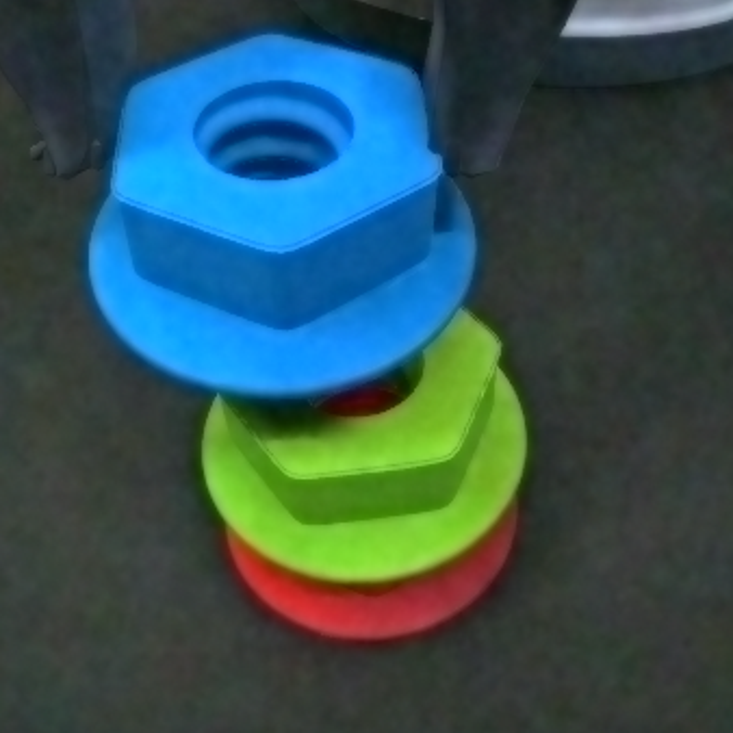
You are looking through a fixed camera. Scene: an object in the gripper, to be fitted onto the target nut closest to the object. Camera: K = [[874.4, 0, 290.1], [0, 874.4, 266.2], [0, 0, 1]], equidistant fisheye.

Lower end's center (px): [281, 242]
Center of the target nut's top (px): [356, 360]
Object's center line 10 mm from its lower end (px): [275, 156]
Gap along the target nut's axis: 1.16 cm
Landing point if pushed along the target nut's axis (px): [295, 329]
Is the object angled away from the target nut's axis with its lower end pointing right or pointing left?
Left
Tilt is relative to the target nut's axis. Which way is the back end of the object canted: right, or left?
It's canted right.
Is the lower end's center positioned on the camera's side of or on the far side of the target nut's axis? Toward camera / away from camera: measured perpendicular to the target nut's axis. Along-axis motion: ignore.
Far side
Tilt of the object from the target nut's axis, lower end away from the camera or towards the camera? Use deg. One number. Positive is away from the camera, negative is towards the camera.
4
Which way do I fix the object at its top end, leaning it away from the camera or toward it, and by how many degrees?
Away from the camera, 4°
